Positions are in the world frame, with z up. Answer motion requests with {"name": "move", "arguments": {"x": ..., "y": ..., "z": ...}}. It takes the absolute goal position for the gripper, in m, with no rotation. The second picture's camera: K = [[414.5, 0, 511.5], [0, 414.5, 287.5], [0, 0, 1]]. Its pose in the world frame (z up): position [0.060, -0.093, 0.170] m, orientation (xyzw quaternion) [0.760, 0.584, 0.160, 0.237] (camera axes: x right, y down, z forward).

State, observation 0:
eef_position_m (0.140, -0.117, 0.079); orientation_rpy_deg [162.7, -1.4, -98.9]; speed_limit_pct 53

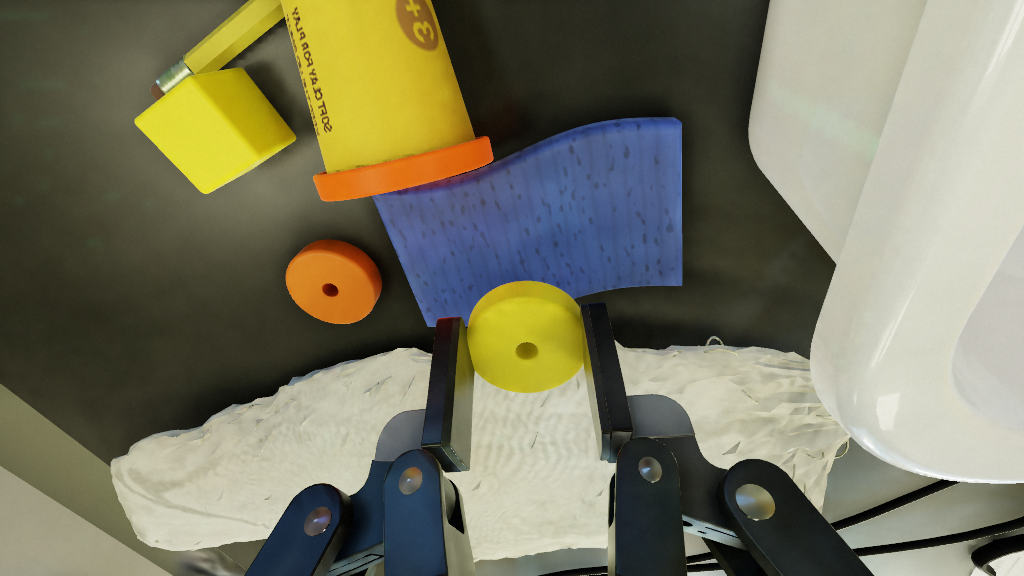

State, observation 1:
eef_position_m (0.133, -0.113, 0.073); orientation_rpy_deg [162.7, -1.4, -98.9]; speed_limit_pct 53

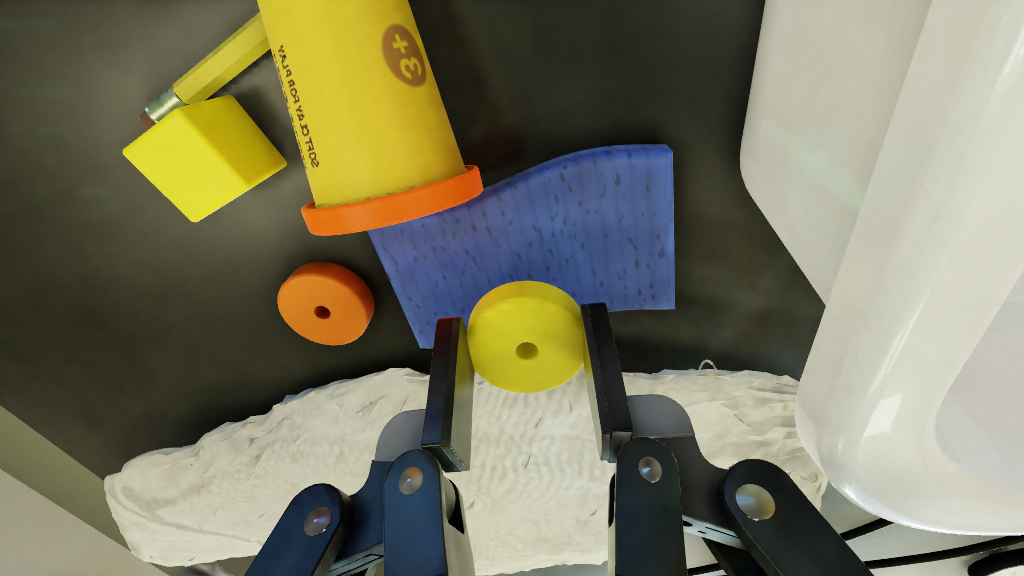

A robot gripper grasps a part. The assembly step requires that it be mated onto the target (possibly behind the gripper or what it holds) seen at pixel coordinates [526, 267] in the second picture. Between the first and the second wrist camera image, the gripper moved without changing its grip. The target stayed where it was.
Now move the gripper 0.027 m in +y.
{"name": "move", "arguments": {"x": 0.133, "y": -0.086, "z": 0.073}}
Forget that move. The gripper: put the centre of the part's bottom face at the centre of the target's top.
{"name": "move", "arguments": {"x": 0.128, "y": -0.112, "z": 0.043}}
